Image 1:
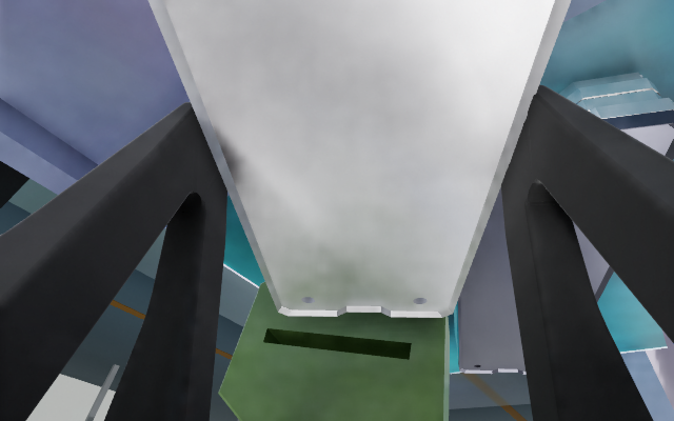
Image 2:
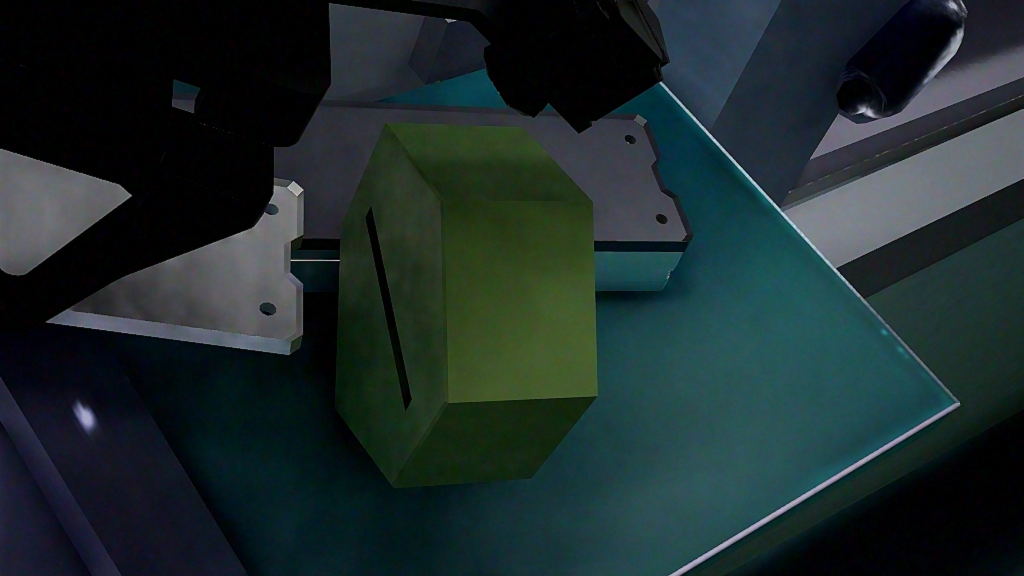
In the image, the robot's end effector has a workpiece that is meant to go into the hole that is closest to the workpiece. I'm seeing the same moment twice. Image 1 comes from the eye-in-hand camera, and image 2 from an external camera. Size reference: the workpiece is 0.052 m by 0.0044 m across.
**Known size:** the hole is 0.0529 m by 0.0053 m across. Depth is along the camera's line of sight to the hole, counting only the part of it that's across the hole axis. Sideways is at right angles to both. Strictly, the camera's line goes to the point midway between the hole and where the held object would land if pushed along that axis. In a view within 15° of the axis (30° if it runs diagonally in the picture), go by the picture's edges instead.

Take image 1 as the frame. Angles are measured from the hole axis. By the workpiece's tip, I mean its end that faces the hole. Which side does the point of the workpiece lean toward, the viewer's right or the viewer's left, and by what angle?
The viewer's left, 9°

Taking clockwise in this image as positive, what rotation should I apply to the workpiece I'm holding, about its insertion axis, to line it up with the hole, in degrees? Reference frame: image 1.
+10°

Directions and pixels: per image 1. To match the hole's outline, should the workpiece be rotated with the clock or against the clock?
with

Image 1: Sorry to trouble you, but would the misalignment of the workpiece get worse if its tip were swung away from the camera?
Yes

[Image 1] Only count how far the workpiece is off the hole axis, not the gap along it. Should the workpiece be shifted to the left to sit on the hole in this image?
Yes

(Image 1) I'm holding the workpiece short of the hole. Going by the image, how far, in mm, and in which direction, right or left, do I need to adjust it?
14 mm, left
